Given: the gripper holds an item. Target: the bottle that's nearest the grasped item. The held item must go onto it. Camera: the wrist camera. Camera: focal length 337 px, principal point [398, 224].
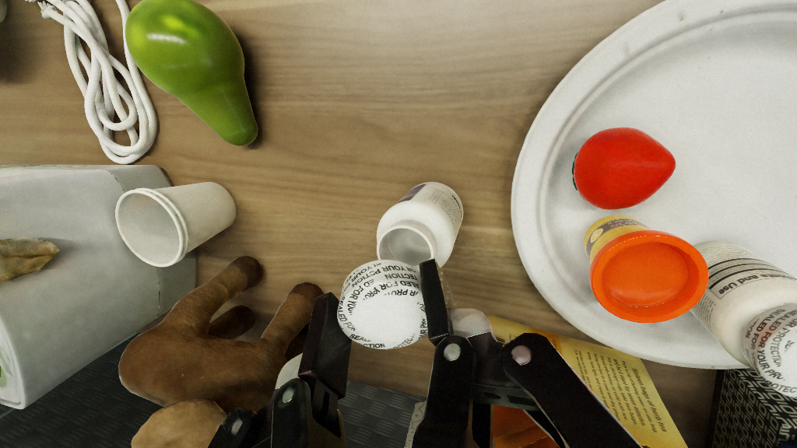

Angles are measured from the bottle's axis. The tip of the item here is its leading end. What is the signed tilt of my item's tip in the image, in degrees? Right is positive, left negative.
-16.9°
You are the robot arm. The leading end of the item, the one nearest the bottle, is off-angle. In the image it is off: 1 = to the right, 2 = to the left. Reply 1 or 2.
2
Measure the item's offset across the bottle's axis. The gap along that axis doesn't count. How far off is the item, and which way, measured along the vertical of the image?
4 mm toward the bottom
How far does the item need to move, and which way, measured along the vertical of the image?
4 mm toward the top
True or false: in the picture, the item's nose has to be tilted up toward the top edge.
False
